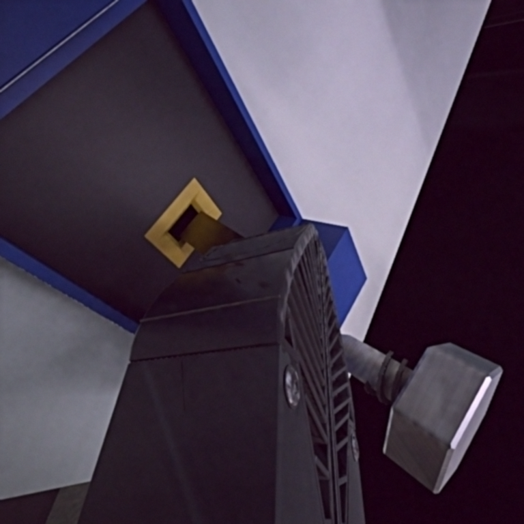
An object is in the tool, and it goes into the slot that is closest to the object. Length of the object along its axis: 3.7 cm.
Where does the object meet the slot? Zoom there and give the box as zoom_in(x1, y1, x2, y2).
zoom_in(150, 170, 260, 280)
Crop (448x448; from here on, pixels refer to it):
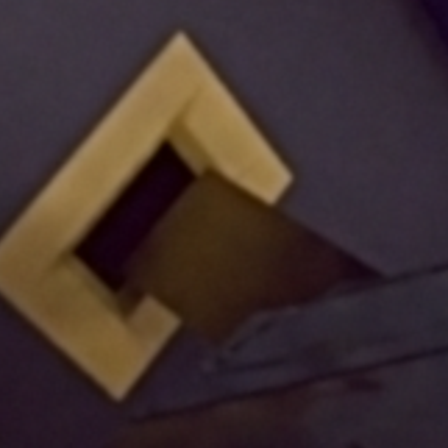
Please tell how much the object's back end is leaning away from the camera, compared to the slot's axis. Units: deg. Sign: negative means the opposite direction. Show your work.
Leading end at (179, 232)
10 mm back along its center line: (240, 274)
If it were straight, that would be at (255, 253)
The difference has a component of 7.5 px towards the camera
At about 9.88 px/mm, that's 7.5 / 9.88 = 0.8 mm
Its back end leans asin(0.8 / 10) = 5° that way, so its leading end points away from the camera
Answer: -5
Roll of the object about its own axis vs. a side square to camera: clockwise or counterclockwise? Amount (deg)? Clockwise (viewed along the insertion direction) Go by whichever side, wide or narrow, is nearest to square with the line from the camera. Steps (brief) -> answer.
Across its leading end, its midline runs from (135, 284) to (223, 180)
Square to the camera, that would run from (140, 288) to (219, 176)
So it's rolled about 6° clockwise
Answer: 6° clockwise
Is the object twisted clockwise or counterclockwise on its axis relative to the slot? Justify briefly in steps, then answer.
Across its leading end, its midline runs from (135, 284) to (223, 180)
Matched to the slot, that would run from (130, 280) to (227, 185)
So it's rolled about 6° counterclockwise
Answer: counterclockwise
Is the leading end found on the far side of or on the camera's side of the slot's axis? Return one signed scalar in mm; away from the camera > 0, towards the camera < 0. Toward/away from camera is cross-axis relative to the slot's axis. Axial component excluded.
2.1
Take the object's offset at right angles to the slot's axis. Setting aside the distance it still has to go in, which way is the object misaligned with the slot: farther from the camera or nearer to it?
Farther
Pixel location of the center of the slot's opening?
(150, 219)
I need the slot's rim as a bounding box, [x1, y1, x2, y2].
[65, 123, 227, 315]
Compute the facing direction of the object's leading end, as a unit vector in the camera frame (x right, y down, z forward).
[-0.62, -0.40, 0.68]
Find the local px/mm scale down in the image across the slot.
12.0
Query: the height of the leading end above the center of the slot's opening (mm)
1.4
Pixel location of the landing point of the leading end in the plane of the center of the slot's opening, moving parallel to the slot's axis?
(169, 229)
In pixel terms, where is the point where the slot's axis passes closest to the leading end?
(160, 222)
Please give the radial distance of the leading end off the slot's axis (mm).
2.2
